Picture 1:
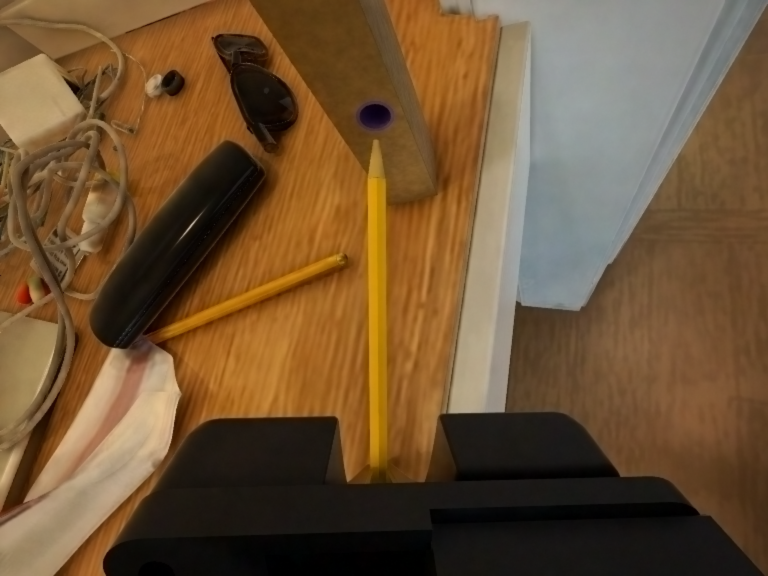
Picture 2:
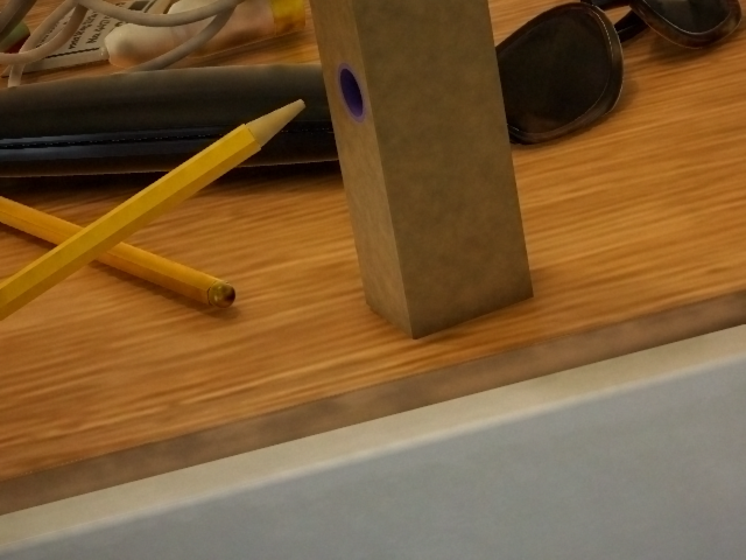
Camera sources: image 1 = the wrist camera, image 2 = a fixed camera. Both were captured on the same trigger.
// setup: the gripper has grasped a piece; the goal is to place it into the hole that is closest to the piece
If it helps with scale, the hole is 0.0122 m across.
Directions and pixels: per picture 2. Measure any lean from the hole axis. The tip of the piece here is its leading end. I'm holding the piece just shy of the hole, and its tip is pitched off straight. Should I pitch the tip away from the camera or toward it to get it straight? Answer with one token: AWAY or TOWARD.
AWAY
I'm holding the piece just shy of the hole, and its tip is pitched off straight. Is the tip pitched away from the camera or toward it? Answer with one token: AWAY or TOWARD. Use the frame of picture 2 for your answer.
TOWARD
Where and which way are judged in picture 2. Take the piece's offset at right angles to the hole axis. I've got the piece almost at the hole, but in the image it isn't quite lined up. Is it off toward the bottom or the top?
top
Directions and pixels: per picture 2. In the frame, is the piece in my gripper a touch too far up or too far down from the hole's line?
up
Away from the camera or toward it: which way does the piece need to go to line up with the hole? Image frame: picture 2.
away
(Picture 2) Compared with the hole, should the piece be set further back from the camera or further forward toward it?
Further back
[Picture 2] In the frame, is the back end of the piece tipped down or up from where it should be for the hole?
down
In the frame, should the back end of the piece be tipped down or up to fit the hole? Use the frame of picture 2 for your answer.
up
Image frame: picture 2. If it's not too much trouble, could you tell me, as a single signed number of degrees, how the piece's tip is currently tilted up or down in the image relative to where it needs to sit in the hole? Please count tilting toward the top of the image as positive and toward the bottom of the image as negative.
+15.4°
